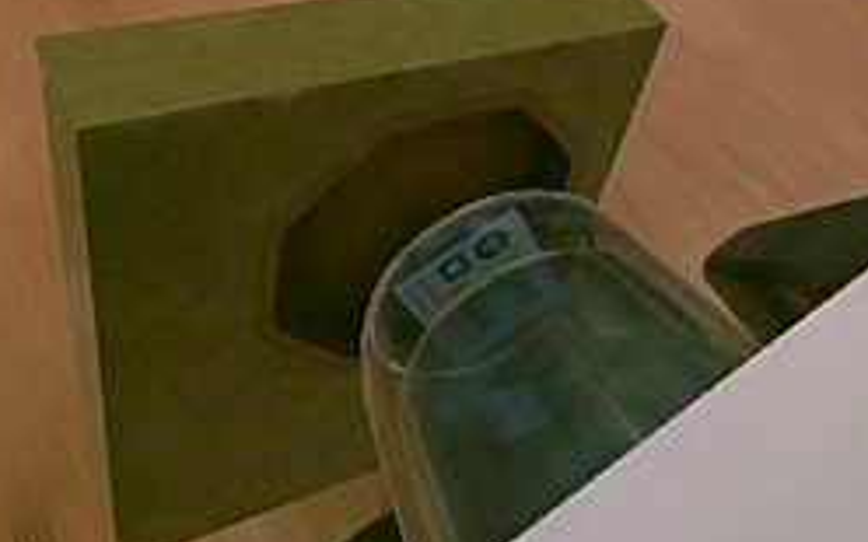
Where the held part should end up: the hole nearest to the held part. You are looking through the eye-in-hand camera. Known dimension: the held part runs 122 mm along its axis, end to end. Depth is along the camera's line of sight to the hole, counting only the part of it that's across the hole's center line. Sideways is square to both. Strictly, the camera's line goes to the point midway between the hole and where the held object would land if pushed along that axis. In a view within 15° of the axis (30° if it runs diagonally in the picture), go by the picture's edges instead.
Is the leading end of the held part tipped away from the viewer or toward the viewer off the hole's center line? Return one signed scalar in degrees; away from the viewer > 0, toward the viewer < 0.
5
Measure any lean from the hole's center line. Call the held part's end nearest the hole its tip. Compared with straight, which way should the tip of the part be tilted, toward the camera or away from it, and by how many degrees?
Toward the camera, 5°
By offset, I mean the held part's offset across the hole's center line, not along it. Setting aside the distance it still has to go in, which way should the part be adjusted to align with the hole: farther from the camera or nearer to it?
Nearer
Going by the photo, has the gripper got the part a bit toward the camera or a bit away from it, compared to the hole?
A bit away from the camera, 15.9 mm.
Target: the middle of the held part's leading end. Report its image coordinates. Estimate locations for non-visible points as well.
(480, 287)
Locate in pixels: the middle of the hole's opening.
(427, 241)
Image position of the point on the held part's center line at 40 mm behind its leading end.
(592, 456)
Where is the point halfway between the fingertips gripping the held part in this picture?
(572, 417)
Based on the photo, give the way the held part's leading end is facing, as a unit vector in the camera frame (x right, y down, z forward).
[-0.44, -0.64, 0.62]
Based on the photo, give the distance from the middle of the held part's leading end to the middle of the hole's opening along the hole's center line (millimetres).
4.3 mm
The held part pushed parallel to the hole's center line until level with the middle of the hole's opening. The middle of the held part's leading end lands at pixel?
(468, 270)
